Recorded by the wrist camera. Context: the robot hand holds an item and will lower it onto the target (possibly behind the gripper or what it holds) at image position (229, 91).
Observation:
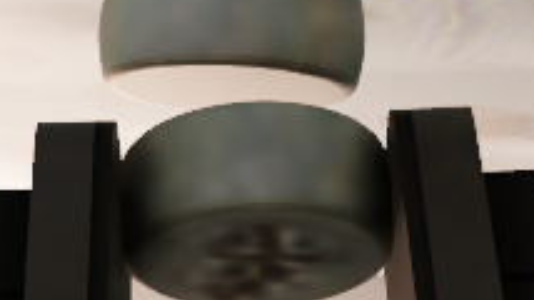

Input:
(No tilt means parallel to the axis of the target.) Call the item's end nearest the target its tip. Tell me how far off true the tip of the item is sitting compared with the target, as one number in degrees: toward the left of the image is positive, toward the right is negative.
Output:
5°
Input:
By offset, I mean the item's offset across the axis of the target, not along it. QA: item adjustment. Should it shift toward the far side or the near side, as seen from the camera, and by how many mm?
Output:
Far side, 5 mm
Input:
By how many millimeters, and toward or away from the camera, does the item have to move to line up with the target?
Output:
5 mm away from the camera.
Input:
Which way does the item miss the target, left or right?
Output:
right
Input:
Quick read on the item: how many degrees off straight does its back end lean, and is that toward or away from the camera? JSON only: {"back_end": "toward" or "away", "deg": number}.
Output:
{"back_end": "toward", "deg": 17}
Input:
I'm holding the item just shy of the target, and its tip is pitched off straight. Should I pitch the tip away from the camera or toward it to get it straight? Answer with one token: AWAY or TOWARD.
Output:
TOWARD
